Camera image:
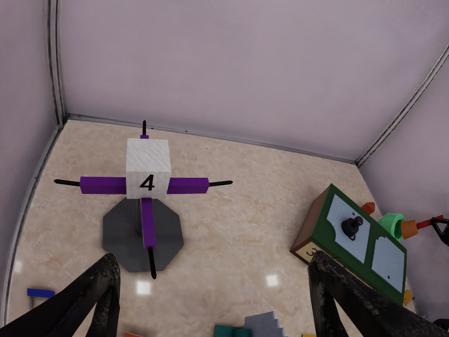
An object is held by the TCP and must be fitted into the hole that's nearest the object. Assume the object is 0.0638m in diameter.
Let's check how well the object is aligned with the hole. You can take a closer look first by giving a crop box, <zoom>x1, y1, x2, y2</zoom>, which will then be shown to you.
<zoom>349, 170, 449, 270</zoom>
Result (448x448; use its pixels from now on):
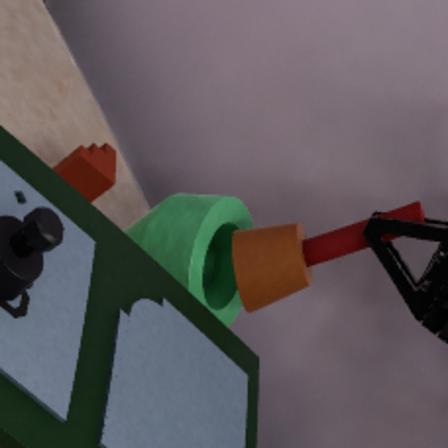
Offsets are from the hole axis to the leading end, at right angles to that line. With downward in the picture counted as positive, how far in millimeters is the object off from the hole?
+2.5 mm
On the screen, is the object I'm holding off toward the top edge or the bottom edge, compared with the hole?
bottom
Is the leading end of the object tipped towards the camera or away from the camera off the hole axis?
Towards
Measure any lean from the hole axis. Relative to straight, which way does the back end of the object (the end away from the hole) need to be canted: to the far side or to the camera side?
Camera side
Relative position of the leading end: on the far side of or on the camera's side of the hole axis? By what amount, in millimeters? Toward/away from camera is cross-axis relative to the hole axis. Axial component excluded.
Unclear from this view: somewhere between 13.0 mm to the camera's side and 1.0 mm to the far side. I'd look again from closer, or from another side.
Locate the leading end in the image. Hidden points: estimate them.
(243, 272)
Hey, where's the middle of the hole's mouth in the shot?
(224, 266)
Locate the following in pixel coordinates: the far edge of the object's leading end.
(252, 276)
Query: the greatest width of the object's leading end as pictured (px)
84
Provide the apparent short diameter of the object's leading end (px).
18
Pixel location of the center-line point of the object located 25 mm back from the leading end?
(272, 263)
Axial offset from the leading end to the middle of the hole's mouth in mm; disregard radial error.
22.6 mm
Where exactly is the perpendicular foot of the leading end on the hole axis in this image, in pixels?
(247, 269)
